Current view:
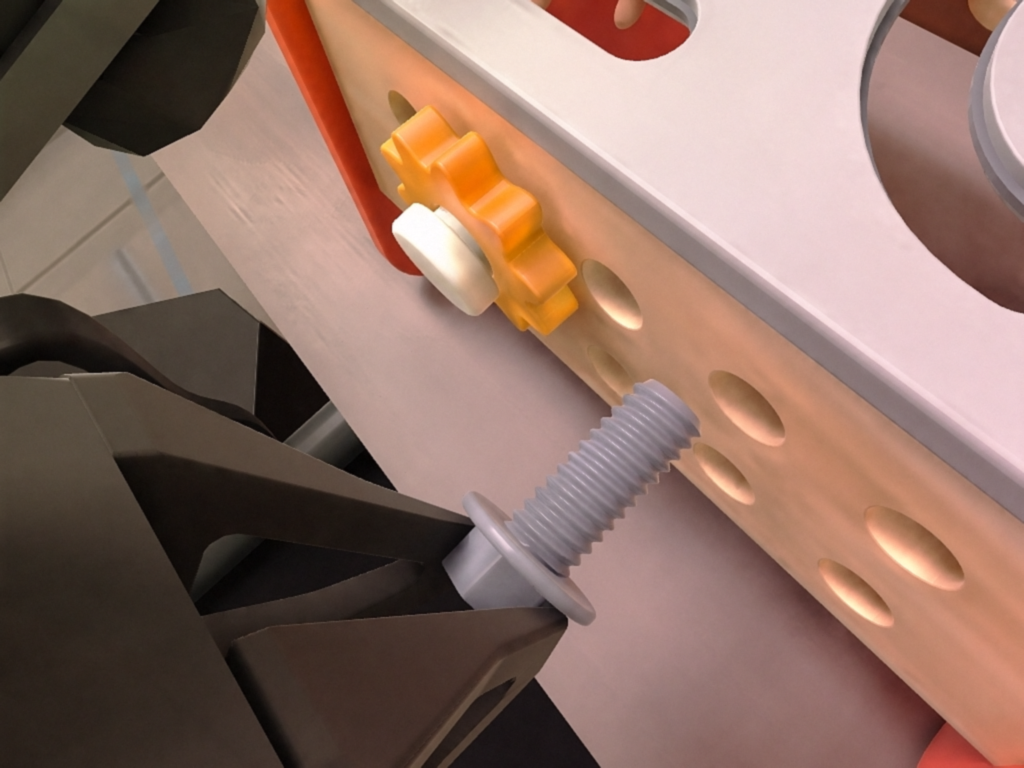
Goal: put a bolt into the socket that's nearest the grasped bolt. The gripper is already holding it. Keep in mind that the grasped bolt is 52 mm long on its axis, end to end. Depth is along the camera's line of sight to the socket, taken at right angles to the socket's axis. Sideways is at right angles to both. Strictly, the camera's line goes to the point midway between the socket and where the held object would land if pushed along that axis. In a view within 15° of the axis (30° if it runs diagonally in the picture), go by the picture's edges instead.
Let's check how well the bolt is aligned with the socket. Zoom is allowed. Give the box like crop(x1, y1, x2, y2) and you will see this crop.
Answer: crop(460, 260, 870, 670)
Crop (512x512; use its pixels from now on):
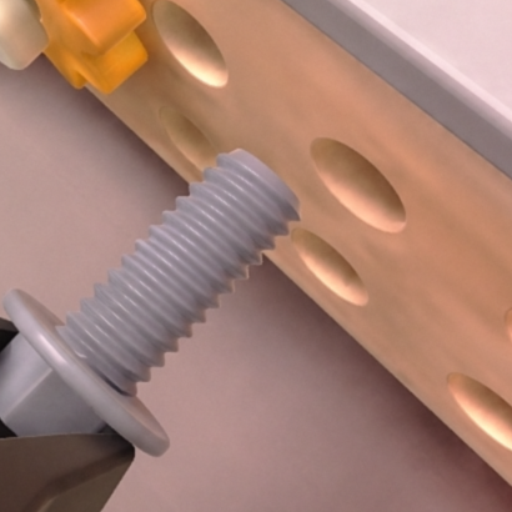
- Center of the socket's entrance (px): (356, 184)
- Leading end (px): (270, 178)
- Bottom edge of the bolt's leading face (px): (307, 211)
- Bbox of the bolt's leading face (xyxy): [235, 145, 307, 212]
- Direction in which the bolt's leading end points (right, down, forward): [0.70, -0.72, 0.04]
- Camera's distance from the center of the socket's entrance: 14.4 cm
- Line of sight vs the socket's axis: 66.0 deg
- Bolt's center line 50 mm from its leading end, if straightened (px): (16, 402)
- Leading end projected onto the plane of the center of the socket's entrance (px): (302, 150)
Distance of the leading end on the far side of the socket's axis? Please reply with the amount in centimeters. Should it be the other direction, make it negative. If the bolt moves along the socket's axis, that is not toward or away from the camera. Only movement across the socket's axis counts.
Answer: 0.55
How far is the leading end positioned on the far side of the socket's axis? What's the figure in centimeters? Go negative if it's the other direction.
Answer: 0.55
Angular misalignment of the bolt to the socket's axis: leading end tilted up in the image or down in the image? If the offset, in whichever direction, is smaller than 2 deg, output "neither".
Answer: Up
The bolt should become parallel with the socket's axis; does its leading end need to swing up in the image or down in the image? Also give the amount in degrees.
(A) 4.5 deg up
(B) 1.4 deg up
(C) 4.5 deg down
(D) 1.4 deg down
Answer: C
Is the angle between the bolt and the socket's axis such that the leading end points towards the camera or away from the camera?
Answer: Towards
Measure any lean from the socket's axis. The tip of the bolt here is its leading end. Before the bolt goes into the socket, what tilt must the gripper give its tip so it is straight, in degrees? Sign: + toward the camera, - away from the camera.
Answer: -11.0°
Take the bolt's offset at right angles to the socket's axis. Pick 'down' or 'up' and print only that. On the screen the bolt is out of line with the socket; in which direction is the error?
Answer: up
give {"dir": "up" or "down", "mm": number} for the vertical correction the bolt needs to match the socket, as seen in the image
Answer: {"dir": "down", "mm": 8.9}
